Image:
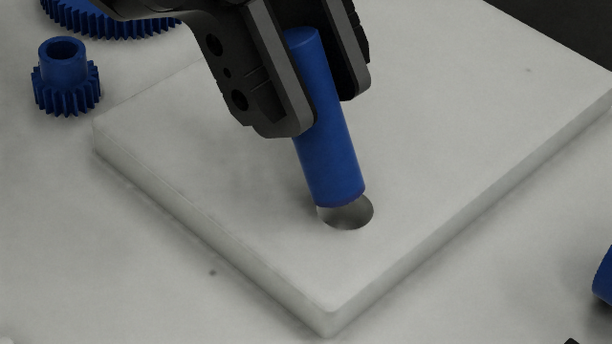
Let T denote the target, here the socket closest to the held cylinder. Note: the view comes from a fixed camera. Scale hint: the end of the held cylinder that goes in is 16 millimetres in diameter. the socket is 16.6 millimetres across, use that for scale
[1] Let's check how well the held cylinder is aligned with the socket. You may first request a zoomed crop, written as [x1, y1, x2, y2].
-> [160, 0, 500, 340]
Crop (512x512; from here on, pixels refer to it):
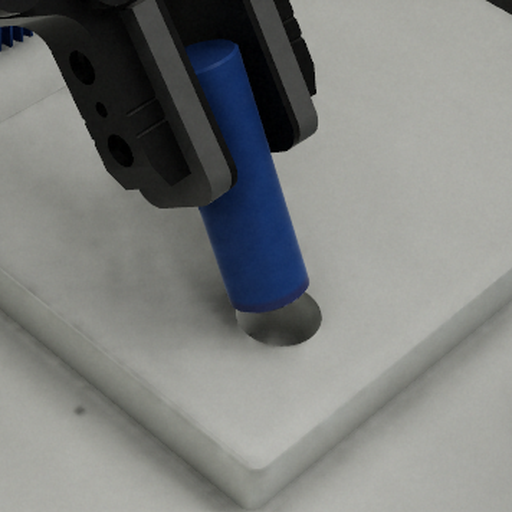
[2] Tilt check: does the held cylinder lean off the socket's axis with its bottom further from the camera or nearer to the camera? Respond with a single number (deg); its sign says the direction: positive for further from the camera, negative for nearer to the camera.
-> -16
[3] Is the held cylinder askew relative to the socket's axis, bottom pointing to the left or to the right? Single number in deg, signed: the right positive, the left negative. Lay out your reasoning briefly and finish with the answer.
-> Bottom at x=270, y=292
30 mm back along its center line: x=226, y=155
If it were straight, that would be at x=284, y=176
The difference has a component of 61.2 px to the left
At about 5.49 px/mm, that's 61.2 / 5.49 = 11.1 mm
Its top leans asin(11.1 / 30) = 22° that way, so its bottom points to the right
Answer: 22
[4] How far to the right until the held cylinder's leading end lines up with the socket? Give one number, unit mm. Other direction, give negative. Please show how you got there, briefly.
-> Bottom at x=270, y=292, socket at x=278, y=314
Gap along the axis ≈ 7.8 mm
Pushed straight in, it lands at x=266, y=320
Its miss has a component of 11.1 px to the left
Scale that way ≈ 5.08 px/mm
Offset = 11.1 / 5.08 = 2.2 mm
Answer: 2.2
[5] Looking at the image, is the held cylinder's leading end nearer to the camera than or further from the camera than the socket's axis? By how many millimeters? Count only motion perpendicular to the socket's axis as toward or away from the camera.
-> nearer, 2.1 mm
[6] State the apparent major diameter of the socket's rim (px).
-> 85 px
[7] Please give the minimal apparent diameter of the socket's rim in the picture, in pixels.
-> 61 px
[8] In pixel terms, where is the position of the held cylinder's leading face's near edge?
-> x=263, y=314
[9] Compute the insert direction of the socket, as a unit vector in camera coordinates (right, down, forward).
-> [-0.06, 0.71, 0.70]
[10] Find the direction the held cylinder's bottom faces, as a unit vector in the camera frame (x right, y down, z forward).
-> [0.28, 0.86, 0.43]
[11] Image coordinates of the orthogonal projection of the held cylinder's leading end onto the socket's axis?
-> x=282, y=286
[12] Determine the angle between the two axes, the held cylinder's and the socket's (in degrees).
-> 27°
